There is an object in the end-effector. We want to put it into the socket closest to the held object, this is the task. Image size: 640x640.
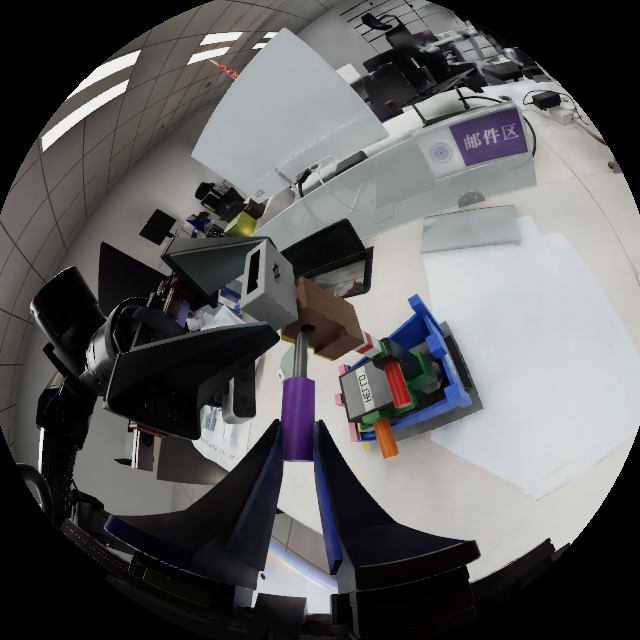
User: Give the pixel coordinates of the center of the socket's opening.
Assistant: x=307, y=329
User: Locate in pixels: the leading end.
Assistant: x=301, y=333
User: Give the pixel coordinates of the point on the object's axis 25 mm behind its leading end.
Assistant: x=299, y=373
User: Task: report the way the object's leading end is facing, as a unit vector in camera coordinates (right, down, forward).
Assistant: [-0.01, -0.78, 0.63]
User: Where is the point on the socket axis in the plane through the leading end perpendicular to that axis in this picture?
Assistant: x=307, y=332
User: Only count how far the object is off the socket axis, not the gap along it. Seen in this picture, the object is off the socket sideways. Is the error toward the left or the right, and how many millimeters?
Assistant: Toward the left, 3.4 mm
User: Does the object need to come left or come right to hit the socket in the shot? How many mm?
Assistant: Right, 3.4 mm
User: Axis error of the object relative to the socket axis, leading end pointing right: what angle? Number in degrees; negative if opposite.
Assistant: 8
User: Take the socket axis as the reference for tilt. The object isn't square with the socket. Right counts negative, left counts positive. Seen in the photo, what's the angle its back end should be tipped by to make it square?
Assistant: -8°
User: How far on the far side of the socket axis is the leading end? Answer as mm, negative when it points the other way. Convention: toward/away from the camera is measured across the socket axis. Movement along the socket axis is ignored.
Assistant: -0.3
